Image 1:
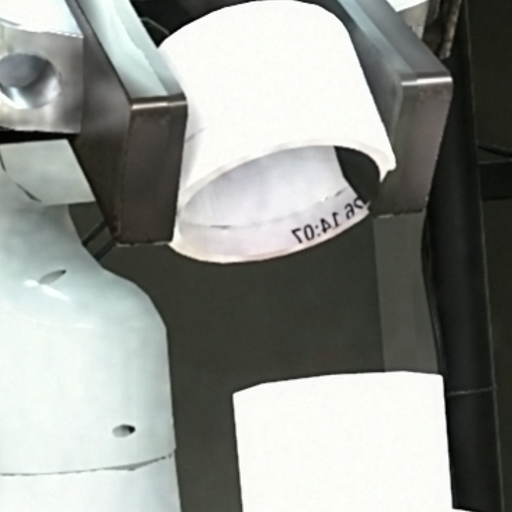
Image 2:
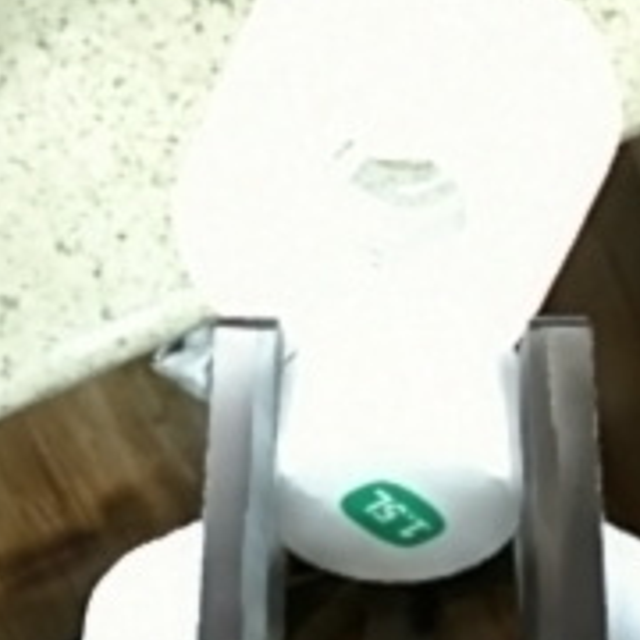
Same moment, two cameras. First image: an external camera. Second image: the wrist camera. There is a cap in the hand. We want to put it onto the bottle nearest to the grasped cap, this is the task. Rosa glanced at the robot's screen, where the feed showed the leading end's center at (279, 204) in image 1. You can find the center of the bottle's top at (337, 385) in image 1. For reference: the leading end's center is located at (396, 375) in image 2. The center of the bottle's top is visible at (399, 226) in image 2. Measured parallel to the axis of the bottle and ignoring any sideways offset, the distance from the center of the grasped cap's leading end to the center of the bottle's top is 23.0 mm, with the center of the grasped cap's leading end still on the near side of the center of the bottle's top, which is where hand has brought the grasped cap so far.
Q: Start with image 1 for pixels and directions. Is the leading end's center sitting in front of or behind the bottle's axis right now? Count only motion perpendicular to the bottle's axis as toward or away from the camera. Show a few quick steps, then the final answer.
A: Leading end at (279, 204), bottle at (337, 385)
Gap along the axis ≈ 23.0 mm
Pushed straight on, it lands at (294, 378)
Its miss has a component of 10.3 px away from the viewer
Scale that way ≈ 0.73 px/mm
Offset = 10.3 / 0.73 = 14.1 mm
Final answer: Behind
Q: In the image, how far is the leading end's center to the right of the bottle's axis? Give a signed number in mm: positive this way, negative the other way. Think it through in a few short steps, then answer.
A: Leading end at (279, 204), bottle at (337, 385)
Gap along the axis ≈ 23.0 mm
Pushed straight on, it lands at (294, 378)
Its miss has a component of 42.6 px to the left
Scale that way ≈ 7.82 px/mm
Offset = 42.6 / 7.82 = 5.4 mm
Final answer: -5.4
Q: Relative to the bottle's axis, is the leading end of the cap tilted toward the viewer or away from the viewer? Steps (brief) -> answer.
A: If it were straight, the cap would be seen about 90° from end-on
It's seen about 117° from end-on
Its rear end leans 117 - 90 = 27° away from the viewer, so its leading end points toward the viewer
Final answer: Toward
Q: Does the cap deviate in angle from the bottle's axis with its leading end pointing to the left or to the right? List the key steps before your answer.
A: Leading end at (279, 204)
20 mm back along its center line: (242, 77)
If it were straight, that would be at (266, 49)
The difference has a component of 27.1 px to the left
At about 7.57 px/mm, that's 27.1 / 7.57 = 3.6 mm
Its rear end leans asin(3.6 / 20) = 10° that way, so its leading end points to the right
Final answer: Right
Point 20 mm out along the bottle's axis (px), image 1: (324, 224)
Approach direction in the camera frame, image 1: [0.09, 0.99, 0.10]
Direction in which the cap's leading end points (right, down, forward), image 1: [0.22, 0.90, -0.37]
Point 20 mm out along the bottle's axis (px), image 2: (399, 255)
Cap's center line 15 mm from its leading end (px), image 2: (395, 469)
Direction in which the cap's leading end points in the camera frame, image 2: [-0.02, -0.66, 0.75]
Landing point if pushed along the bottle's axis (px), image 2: (397, 326)
